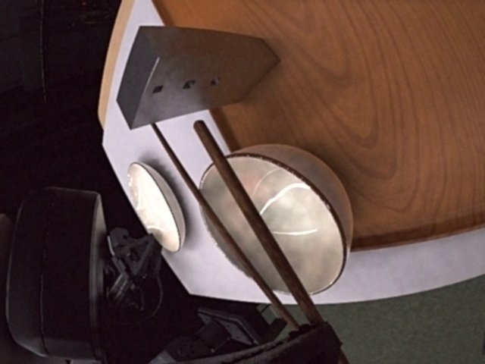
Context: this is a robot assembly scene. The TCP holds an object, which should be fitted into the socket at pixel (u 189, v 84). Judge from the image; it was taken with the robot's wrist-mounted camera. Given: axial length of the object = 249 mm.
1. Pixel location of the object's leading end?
(197, 123)
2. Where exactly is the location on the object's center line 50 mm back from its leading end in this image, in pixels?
(242, 198)
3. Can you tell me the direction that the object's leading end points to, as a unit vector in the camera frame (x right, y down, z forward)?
[-0.50, -0.82, 0.29]
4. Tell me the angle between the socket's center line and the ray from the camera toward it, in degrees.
61°
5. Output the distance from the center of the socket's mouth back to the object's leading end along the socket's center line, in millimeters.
21.7 mm
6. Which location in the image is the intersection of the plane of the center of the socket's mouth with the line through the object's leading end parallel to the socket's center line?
(180, 94)
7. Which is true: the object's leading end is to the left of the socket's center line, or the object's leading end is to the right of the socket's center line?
Left
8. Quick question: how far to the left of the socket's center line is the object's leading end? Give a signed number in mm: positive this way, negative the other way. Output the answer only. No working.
7.5
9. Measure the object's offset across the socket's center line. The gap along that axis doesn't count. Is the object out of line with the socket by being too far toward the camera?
No
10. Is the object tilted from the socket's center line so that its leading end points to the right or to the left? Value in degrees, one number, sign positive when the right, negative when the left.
1
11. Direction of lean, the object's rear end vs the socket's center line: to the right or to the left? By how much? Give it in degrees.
Left, 1°
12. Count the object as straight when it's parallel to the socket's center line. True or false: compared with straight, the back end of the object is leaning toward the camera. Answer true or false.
true
